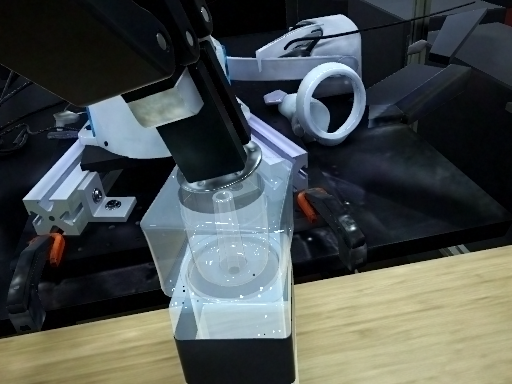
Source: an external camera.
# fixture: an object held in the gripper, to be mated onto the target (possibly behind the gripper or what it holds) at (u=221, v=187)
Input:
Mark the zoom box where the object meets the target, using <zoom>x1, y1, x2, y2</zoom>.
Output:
<zoom>70, 50, 320, 300</zoom>
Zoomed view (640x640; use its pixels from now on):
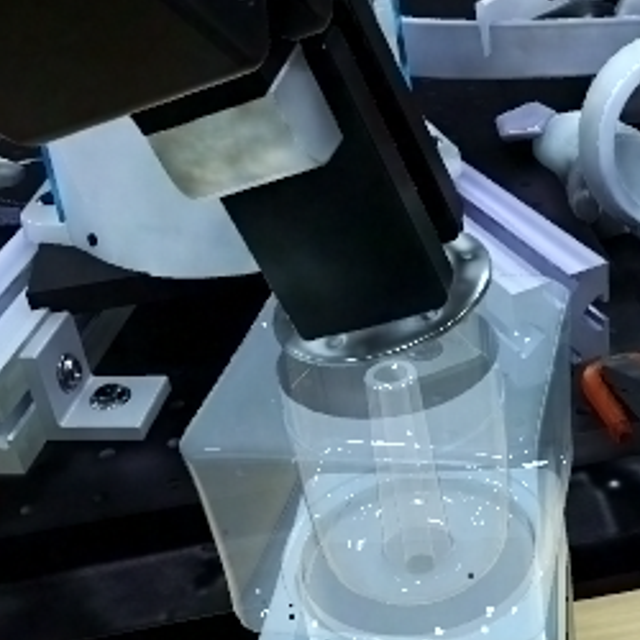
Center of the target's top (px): (387, 352)
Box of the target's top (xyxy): [168, 271, 570, 460]
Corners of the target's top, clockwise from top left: (280, 271), (570, 272), (530, 460), (168, 447)
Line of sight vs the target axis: 58°
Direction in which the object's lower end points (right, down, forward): [0.25, 0.77, 0.59]

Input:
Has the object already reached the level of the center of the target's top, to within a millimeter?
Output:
No
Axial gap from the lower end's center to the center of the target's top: 7 mm
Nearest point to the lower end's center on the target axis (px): (380, 308)
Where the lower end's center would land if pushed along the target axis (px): (389, 336)

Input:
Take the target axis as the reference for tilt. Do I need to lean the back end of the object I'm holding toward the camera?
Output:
No.

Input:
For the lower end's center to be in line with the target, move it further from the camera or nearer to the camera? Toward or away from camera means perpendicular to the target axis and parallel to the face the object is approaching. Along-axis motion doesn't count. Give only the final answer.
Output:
Nearer

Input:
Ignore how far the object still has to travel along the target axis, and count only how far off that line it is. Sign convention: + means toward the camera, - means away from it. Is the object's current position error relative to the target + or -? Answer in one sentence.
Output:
The error is -.

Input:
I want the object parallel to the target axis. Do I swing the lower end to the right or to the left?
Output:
Left

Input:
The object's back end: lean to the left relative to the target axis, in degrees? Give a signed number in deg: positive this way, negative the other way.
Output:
10
